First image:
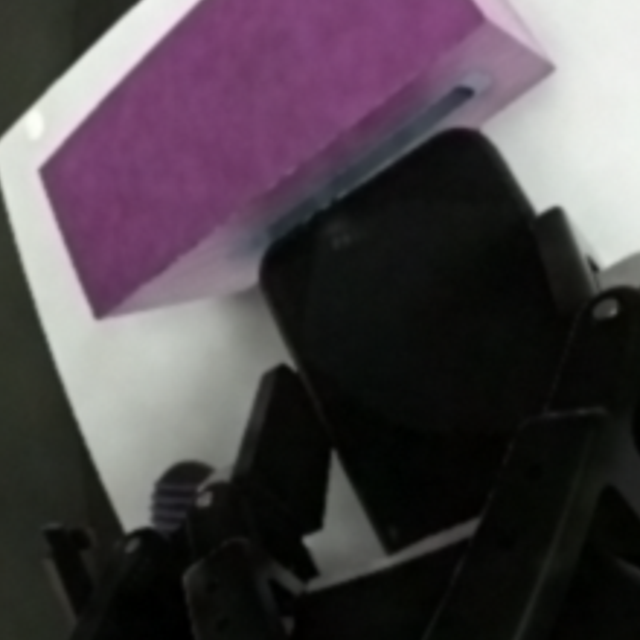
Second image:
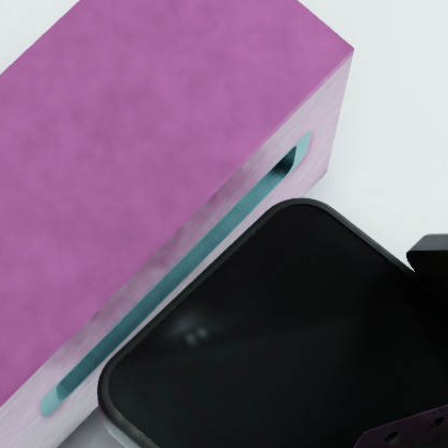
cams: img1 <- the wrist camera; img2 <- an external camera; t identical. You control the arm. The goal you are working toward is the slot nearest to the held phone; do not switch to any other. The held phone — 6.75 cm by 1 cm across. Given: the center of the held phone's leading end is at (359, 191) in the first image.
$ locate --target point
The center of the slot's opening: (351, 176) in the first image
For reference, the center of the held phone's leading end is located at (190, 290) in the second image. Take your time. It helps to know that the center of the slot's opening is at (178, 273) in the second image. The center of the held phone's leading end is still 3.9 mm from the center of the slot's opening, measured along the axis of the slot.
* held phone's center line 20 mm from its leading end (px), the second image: (262, 349)
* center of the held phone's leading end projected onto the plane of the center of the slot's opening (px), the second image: (176, 278)
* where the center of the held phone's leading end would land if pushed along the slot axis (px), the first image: (351, 177)
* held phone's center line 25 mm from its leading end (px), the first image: (406, 281)

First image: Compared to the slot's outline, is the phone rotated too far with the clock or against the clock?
with

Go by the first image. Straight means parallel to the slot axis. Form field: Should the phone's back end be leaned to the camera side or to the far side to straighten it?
The back end should be leaned 6° to the far side.

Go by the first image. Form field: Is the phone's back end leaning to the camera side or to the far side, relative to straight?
The back end leans 6° to the camera side.

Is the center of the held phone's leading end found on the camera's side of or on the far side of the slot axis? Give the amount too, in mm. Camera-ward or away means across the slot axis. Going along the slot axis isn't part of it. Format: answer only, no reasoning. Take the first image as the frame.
1.7 mm to the far side
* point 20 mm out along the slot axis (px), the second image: (250, 336)
